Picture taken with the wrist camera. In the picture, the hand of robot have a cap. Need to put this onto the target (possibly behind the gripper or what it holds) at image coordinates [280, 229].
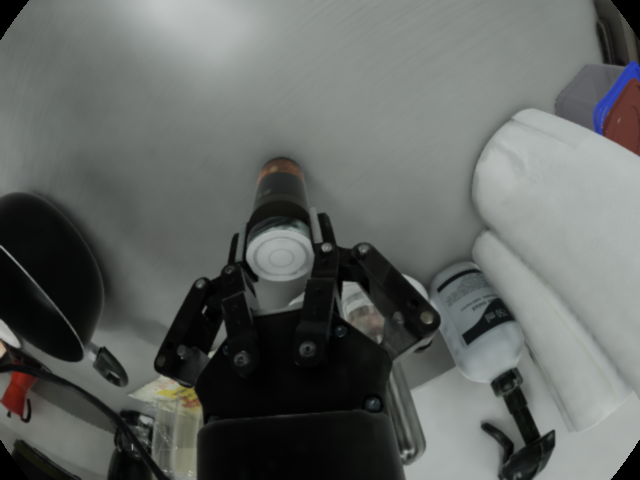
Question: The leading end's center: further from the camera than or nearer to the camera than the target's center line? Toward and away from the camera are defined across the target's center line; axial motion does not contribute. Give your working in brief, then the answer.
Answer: Leading end at (280, 243), target at (280, 229)
Gap along the axis ≈ 8.1 mm
Pushed straight on, it lands at (280, 235)
Its miss has a component of 6.4 px further from the camera
Scale that way ≈ 1.33 px/mm
Offset = 6.4 / 1.33 = 4.8 mm
Final answer: further
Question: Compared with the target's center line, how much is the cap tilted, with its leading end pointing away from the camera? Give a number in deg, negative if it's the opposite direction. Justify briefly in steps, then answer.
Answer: Leading end at (280, 243)
10 mm back along its center line: (281, 255)
If it were straight, that would be at (280, 253)
The difference has a component of 1.3 px further from the camera
At about 1.36 px/mm, that's 1.3 / 1.36 = 1.0 mm
Its rear end leans asin(1.0 / 10) = 6° that way, so its leading end points nearer to the camera
Final answer: -6
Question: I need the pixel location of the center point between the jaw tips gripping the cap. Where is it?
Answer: (281, 223)
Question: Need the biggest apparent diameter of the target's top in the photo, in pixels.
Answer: 64 px
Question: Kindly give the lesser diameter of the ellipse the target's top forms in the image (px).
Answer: 54 px
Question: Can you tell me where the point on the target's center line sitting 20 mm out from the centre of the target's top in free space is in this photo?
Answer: (280, 249)
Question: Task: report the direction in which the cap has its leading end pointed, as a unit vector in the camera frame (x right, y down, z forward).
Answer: [-0.15, -0.66, 0.74]
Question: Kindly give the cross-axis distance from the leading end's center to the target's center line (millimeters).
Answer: 4.8 mm
